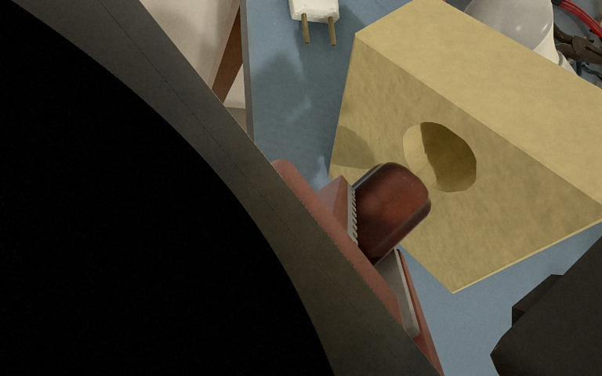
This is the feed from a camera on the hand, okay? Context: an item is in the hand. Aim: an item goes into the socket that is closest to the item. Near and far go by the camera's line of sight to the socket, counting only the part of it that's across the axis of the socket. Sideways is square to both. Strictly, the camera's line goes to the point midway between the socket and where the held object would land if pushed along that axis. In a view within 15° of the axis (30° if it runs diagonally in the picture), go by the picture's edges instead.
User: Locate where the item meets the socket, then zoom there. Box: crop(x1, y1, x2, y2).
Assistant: crop(330, 60, 500, 230)
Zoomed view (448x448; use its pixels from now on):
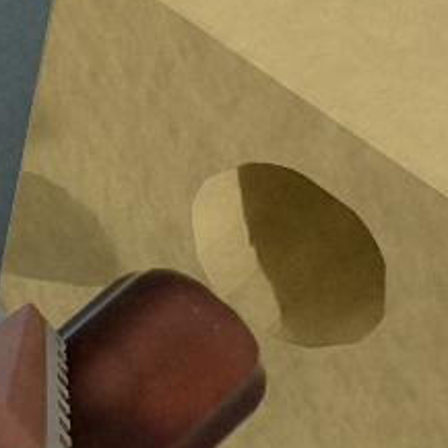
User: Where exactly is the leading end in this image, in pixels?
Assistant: [209, 322]
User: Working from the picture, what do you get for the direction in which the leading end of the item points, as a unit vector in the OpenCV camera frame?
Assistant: [0.76, -0.63, 0.17]
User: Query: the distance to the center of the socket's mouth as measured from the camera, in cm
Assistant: 13.4 cm
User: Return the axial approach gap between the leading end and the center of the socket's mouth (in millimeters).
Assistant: 14.8
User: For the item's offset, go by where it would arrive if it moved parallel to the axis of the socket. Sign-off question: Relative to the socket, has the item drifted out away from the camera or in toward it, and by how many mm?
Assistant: Out away from the camera, 2.2 mm
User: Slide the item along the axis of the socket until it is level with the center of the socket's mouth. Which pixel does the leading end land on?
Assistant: [273, 266]
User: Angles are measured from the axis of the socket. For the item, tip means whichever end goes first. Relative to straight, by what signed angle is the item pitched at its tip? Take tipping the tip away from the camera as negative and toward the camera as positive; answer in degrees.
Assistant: +11°
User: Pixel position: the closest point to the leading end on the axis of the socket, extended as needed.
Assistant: [216, 316]
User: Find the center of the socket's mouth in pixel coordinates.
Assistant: [280, 259]
